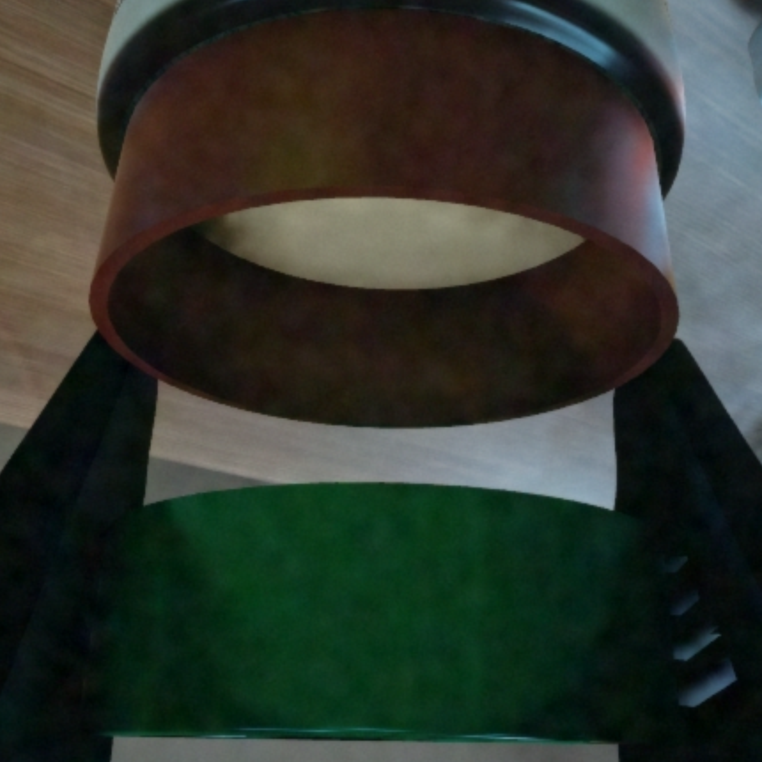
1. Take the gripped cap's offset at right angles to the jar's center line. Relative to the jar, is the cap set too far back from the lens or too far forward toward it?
Too far back from the lens, 31.8 mm.
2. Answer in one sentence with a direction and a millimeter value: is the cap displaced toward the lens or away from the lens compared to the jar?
It is displaced 31.8 mm away from the lens.
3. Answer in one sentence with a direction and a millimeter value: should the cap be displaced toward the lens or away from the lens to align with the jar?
It should be displaced 31.8 mm toward the lens.
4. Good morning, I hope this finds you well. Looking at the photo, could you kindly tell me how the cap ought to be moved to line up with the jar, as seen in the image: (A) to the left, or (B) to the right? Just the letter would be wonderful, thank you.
A
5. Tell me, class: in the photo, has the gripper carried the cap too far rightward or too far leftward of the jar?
It has carried it too far rightward.
